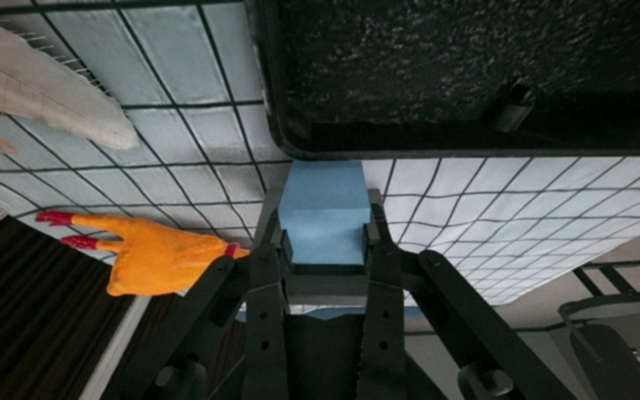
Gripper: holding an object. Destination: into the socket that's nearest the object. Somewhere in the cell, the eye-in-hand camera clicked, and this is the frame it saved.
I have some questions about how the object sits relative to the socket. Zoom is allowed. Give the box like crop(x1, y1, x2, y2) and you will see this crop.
crop(270, 150, 440, 320)
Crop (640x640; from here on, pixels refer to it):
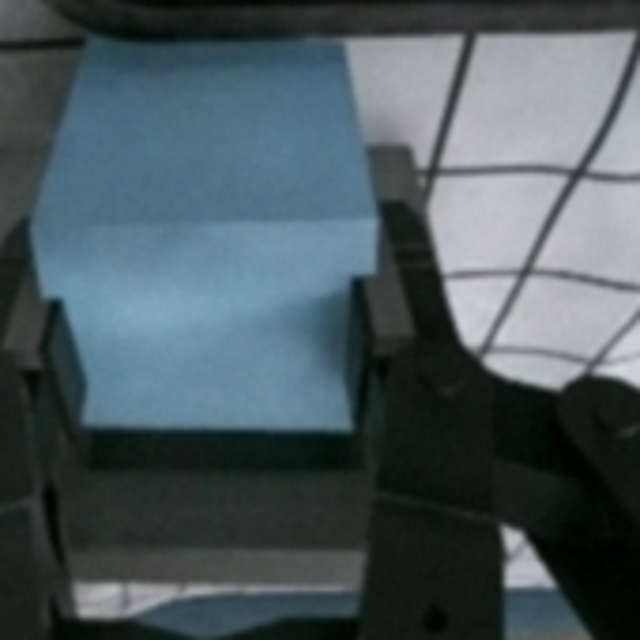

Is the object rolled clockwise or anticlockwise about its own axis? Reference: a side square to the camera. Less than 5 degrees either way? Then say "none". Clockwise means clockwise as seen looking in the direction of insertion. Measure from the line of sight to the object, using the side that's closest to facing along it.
none

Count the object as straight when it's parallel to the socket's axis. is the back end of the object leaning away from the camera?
yes

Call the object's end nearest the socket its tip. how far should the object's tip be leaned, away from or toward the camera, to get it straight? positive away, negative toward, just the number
+8°

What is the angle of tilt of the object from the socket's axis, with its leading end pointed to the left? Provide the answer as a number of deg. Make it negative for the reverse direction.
-2

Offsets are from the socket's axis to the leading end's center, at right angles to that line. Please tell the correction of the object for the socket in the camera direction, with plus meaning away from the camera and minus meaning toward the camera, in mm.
-3 mm

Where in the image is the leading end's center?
(217, 313)

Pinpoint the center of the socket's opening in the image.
(219, 341)

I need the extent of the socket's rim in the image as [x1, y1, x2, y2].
[74, 236, 366, 474]

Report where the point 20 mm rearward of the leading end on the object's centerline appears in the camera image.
(213, 240)

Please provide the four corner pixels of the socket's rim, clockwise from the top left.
(103, 236), (336, 238), (366, 474), (74, 469)

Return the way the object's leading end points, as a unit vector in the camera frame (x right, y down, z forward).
[0.06, 0.76, 0.65]

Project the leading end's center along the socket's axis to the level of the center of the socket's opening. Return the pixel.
(217, 329)
